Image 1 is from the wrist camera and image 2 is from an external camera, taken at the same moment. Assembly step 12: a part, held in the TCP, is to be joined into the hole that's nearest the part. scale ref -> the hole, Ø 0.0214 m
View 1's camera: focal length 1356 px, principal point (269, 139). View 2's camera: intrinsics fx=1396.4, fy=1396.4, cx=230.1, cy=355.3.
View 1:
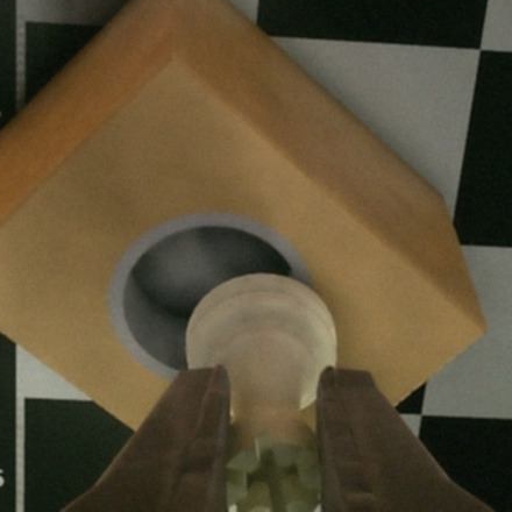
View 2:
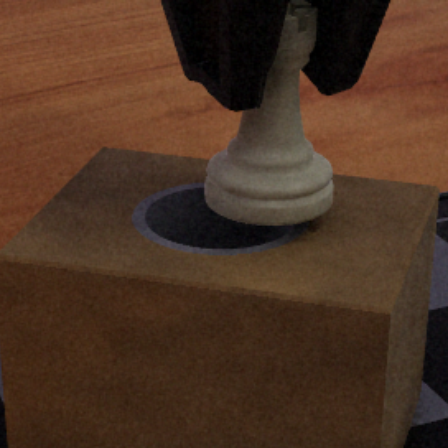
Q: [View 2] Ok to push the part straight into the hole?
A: Not yet. Shift the part 6.7 mm to the left. Then slide it straight in.
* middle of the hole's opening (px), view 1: (211, 302)
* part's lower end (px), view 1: (260, 335)
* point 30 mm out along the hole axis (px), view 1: (212, 464)
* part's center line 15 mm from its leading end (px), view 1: (266, 412)
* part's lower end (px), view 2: (268, 200)
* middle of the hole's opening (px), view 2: (220, 216)
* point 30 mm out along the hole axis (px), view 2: (222, 5)
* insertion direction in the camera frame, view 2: [-0.01, 0.87, 0.50]
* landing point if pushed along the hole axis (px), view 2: (268, 216)
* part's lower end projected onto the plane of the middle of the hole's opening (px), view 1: (259, 324)
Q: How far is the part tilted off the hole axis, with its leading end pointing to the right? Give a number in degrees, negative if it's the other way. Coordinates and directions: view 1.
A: 0
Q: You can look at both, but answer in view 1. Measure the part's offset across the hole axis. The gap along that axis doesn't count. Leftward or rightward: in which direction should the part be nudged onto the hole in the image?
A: Leftward
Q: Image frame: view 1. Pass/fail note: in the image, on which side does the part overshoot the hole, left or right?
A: Right
